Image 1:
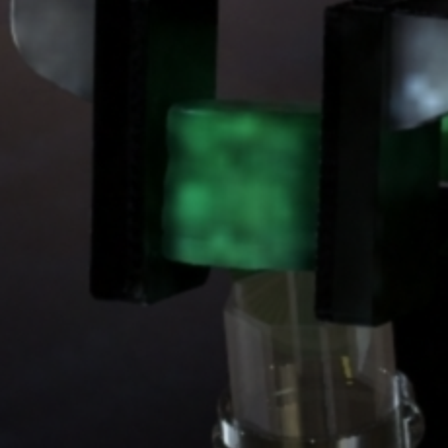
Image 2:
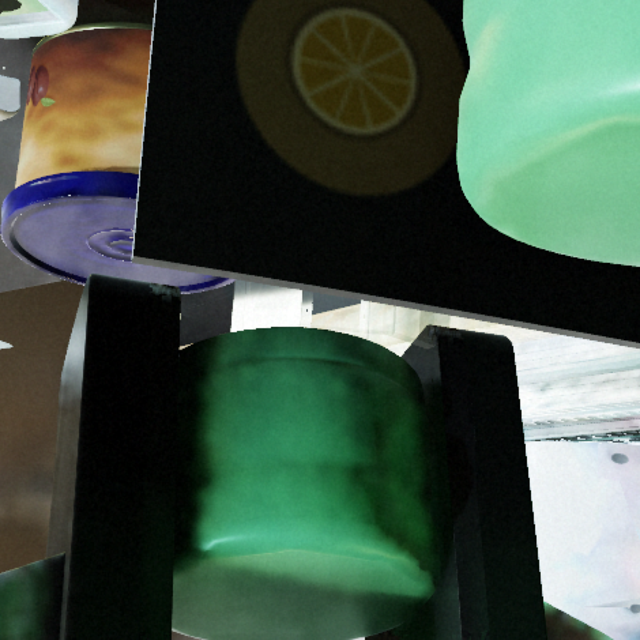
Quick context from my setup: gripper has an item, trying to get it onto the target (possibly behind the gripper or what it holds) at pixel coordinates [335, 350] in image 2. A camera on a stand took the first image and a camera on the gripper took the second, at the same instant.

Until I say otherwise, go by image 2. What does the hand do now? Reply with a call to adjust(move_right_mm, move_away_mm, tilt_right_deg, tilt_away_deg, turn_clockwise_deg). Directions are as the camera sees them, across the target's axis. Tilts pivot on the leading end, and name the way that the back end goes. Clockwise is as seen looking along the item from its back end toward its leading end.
adjust(4.5, -0.1, -5, 20, 0)
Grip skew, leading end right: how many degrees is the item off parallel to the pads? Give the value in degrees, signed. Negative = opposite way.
1
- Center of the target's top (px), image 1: [306, 295]
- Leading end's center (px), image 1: [265, 260]
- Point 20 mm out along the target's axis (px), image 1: [293, 143]
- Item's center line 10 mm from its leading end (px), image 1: [269, 178]
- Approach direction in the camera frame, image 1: [0.08, 0.89, 0.45]
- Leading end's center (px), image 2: [281, 400]
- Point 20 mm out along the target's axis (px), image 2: [321, 578]
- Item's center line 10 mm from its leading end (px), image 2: [284, 504]
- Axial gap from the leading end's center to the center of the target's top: 4.8 mm
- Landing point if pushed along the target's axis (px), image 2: [285, 347]
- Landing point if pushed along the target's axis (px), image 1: [269, 297]
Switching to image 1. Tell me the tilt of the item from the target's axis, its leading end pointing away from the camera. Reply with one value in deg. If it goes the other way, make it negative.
-19
